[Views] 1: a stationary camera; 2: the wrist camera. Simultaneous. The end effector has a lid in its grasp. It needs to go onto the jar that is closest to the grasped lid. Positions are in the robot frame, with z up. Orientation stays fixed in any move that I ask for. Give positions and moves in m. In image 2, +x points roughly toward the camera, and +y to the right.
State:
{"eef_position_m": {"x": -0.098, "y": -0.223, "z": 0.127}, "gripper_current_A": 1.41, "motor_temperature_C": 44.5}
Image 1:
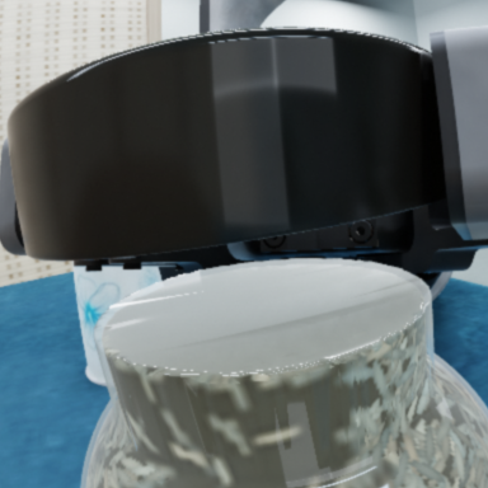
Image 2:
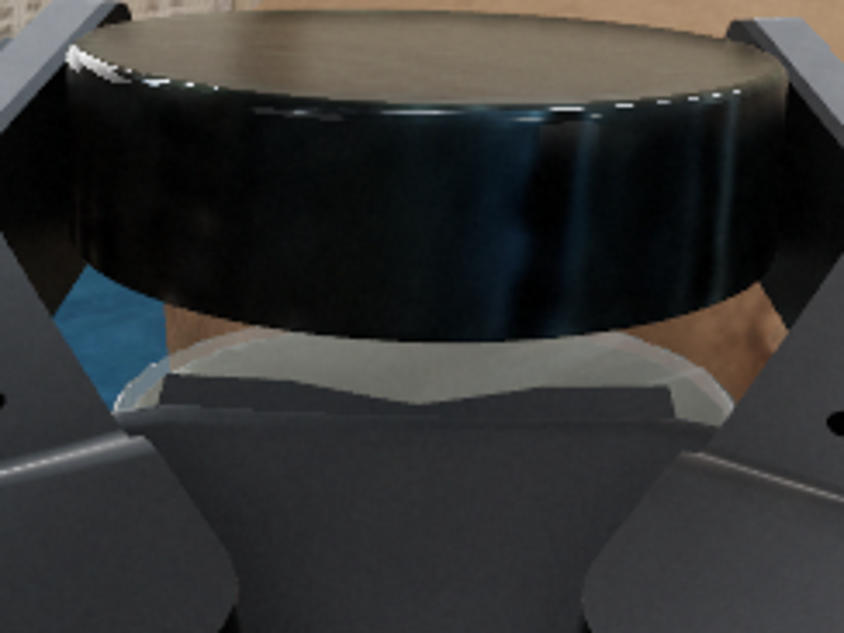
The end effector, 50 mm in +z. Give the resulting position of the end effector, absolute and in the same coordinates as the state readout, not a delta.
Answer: {"x": -0.098, "y": -0.223, "z": 0.177}

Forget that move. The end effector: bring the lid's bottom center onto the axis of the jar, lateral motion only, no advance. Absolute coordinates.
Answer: {"x": -0.094, "y": -0.223, "z": 0.127}
